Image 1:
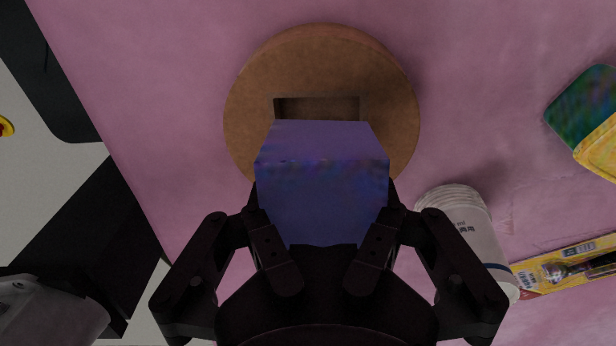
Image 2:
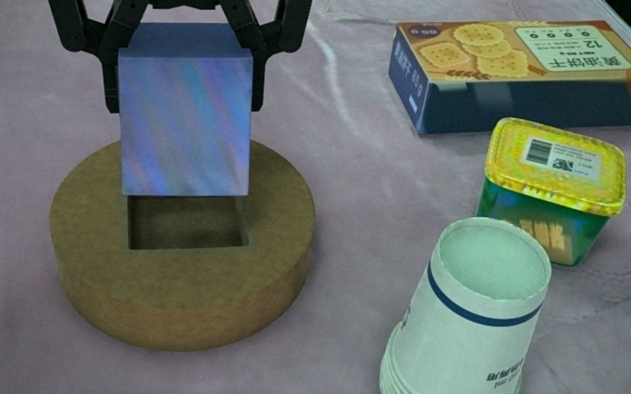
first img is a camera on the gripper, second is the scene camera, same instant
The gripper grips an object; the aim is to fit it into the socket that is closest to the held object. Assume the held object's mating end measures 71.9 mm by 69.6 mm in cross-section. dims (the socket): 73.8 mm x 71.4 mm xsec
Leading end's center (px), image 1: (321, 166)
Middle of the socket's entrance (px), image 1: (320, 138)
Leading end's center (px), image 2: (185, 168)
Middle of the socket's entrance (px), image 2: (186, 205)
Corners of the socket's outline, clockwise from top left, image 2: (128, 169), (238, 165), (249, 245), (125, 252)
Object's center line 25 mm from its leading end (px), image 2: (184, 128)
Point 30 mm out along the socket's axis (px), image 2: (184, 168)
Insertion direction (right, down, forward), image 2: [-0.10, 0.74, 0.67]
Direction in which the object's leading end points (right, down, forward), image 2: [-0.06, 0.88, 0.47]
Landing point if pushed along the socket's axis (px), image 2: (187, 210)
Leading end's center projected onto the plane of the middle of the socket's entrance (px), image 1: (321, 142)

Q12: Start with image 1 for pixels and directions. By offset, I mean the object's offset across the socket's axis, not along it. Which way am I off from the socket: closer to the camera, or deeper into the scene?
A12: Deeper into the scene.

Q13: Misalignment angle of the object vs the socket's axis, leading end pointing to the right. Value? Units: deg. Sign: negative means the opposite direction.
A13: 0

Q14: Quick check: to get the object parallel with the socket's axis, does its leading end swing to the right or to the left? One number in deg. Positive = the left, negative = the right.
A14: 0

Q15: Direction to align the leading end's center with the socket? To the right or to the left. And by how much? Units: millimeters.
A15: 0.6 mm left

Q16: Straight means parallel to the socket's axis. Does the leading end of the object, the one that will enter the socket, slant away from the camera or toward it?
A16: away

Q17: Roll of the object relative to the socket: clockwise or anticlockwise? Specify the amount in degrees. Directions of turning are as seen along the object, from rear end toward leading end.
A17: 3 degrees clockwise
